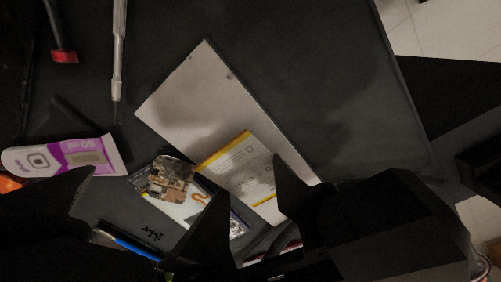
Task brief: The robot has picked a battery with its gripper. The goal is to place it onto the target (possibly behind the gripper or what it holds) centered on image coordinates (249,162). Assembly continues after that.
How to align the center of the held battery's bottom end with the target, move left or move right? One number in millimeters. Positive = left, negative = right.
1
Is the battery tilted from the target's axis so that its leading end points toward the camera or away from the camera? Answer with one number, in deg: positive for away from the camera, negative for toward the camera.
-8
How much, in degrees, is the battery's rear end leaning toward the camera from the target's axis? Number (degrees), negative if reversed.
-8
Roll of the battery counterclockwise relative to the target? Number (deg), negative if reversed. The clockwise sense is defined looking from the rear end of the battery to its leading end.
1
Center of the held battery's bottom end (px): (250, 173)
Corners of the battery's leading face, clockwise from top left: (193, 166), (246, 127), (300, 180), (253, 204)
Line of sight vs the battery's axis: 49°
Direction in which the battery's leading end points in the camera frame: [-0.06, -0.61, 0.79]
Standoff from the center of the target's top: 20 mm
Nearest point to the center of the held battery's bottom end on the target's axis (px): (249, 174)
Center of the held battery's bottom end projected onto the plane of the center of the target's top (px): (250, 161)
